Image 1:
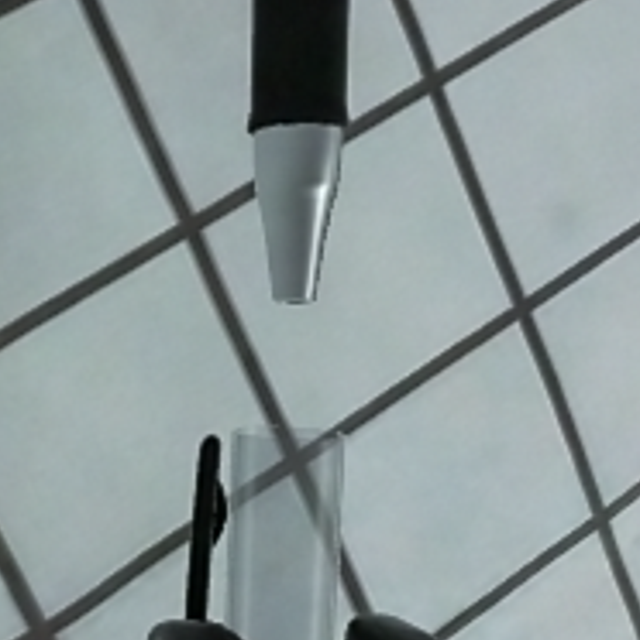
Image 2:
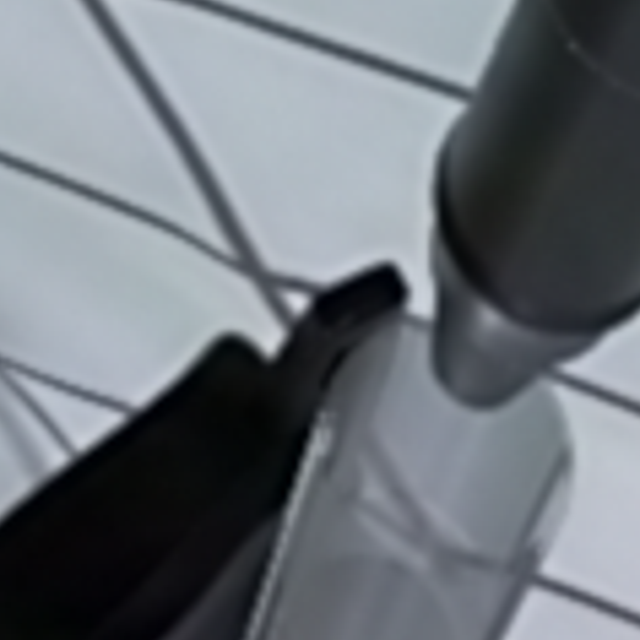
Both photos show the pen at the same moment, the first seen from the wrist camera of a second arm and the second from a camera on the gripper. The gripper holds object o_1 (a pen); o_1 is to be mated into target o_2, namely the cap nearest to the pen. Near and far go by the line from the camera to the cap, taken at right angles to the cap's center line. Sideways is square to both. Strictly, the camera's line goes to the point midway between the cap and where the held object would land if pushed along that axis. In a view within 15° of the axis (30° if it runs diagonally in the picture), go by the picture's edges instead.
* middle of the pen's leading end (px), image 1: (293, 303)
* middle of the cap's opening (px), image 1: (287, 432)
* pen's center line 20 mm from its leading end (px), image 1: (298, 78)
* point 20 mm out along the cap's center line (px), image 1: (298, 208)
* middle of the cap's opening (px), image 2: (448, 448)
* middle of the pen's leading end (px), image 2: (476, 363)
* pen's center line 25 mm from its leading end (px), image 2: (606, 105)
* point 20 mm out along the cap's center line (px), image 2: (511, 291)
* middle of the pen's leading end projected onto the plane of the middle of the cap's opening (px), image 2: (441, 451)
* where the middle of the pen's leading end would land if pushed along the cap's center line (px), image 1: (287, 433)
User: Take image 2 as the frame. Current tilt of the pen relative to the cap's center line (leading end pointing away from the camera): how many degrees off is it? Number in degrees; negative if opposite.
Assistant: -4
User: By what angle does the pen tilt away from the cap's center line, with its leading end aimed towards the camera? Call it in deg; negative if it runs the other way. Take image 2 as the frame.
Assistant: 4
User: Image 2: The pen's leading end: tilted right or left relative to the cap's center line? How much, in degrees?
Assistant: left, 2°
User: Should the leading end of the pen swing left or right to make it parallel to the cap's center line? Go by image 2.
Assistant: right
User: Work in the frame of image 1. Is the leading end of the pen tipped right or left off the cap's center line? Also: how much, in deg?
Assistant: right, 1°
